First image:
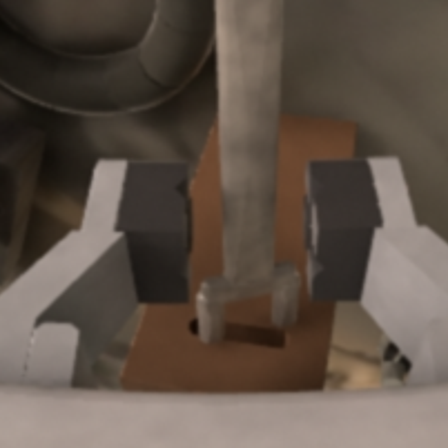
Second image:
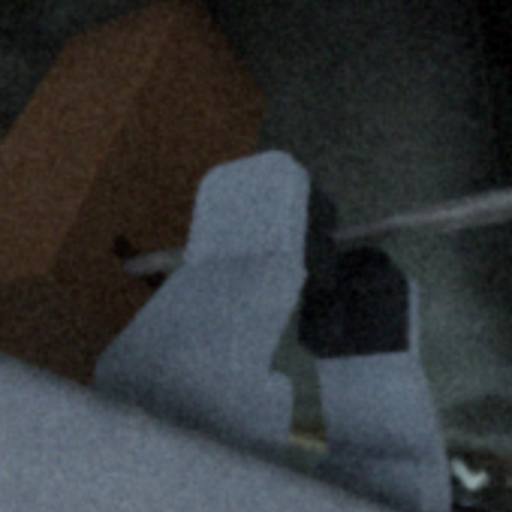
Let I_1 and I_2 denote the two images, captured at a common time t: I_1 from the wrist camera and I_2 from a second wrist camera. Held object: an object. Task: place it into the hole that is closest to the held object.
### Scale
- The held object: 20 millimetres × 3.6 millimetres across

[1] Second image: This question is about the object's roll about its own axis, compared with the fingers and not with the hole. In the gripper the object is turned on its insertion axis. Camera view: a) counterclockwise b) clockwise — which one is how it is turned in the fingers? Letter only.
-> a
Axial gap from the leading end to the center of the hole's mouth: 1 mm
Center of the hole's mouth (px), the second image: (146, 271)
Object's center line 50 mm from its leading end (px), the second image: (382, 229)
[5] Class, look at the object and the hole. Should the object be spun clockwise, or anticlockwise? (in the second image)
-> clockwise
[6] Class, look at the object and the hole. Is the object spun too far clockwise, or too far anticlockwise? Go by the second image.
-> anticlockwise
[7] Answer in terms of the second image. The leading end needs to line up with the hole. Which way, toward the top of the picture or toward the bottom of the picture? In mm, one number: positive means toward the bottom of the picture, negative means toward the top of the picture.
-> -1
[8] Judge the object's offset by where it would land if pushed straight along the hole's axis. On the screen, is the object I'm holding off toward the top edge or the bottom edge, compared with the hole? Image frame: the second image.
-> bottom
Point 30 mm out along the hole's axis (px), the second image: (270, 246)
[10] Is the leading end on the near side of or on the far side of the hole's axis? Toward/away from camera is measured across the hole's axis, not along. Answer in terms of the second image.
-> Far side
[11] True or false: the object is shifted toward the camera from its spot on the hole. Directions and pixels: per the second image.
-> False
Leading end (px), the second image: (155, 274)
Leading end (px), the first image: (248, 330)
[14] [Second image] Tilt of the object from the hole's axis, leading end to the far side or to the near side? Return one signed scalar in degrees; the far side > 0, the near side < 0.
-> -1
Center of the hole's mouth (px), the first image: (239, 332)
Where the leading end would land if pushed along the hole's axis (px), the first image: (248, 332)
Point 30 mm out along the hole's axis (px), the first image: (235, 237)
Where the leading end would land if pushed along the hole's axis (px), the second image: (152, 275)
